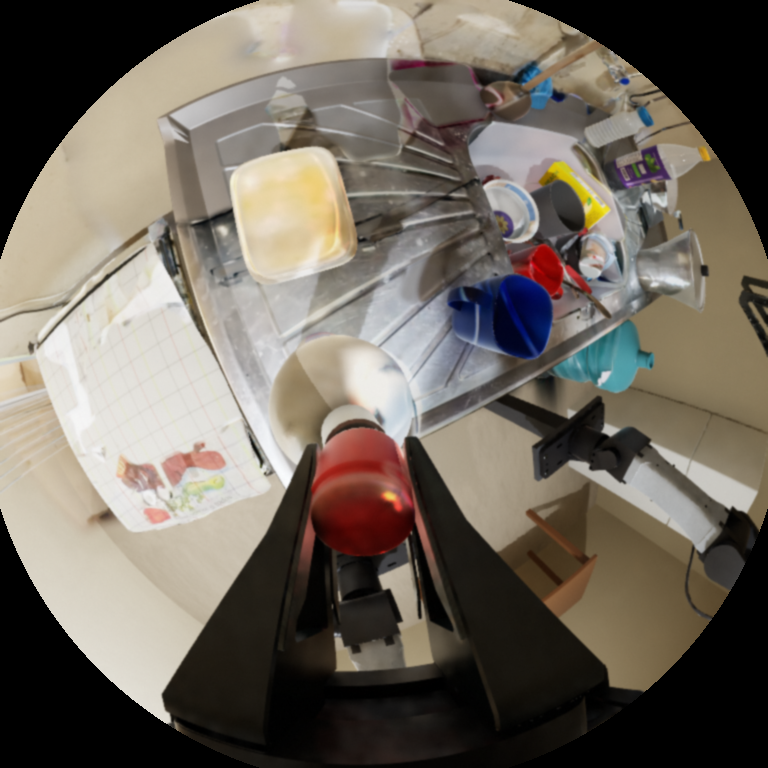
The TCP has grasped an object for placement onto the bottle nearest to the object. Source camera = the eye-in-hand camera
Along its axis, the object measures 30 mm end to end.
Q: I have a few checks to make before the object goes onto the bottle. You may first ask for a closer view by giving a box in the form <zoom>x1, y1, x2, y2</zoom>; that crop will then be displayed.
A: <zoom>270, 360, 480, 570</zoom>
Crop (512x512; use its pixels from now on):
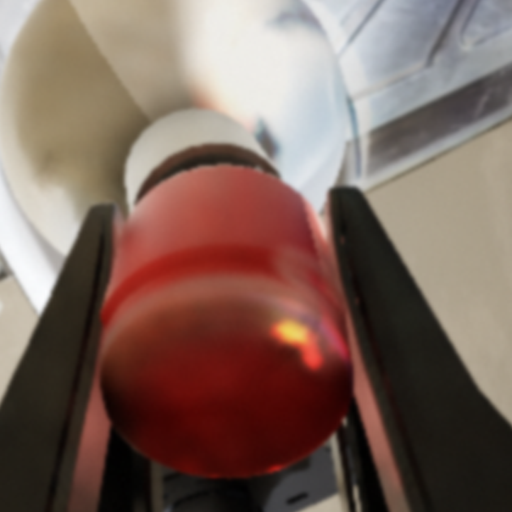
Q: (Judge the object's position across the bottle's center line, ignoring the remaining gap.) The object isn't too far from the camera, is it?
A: Yes, it is.
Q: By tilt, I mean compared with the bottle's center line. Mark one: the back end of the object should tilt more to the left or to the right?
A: right
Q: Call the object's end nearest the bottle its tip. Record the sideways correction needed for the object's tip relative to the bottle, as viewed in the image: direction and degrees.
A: Left, 10°
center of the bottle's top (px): (212, 218)
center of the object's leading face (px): (224, 256)
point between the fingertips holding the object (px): (220, 231)
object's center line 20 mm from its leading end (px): (226, 346)
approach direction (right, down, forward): [-0.26, -0.21, 0.94]
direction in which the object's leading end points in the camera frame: [-0.08, -0.24, 0.97]
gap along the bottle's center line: 5.0 mm
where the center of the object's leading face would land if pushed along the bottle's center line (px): (217, 239)
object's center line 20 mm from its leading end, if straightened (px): (259, 341)
